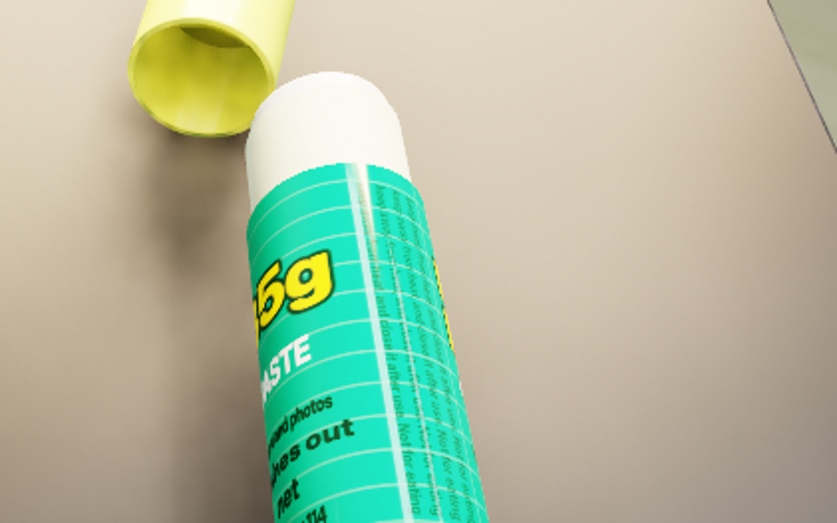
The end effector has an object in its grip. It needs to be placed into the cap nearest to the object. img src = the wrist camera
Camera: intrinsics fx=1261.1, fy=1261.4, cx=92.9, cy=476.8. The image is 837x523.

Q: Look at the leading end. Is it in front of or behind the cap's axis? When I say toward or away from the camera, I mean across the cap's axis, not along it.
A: in front
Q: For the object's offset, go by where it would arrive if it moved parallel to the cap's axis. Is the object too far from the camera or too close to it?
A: Too close to the camera, by 17.8 mm.
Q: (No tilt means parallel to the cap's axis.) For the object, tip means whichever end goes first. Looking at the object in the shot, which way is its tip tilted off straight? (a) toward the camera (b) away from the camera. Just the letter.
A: b
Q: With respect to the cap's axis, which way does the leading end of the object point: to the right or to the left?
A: left
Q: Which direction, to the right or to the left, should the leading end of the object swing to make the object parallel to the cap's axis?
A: right
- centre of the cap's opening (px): (200, 81)
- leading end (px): (319, 125)
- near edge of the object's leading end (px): (336, 69)
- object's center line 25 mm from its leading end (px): (335, 229)
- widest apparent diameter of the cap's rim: 138 px
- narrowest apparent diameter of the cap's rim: 106 px
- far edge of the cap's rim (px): (190, 131)
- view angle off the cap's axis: 42 degrees
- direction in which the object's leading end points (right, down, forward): [-0.01, -0.84, 0.54]
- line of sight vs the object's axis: 43 degrees
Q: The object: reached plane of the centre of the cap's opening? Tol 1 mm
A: no
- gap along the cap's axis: 24.2 mm
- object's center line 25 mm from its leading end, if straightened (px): (298, 228)
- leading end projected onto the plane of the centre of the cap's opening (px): (338, 36)
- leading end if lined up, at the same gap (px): (175, 166)
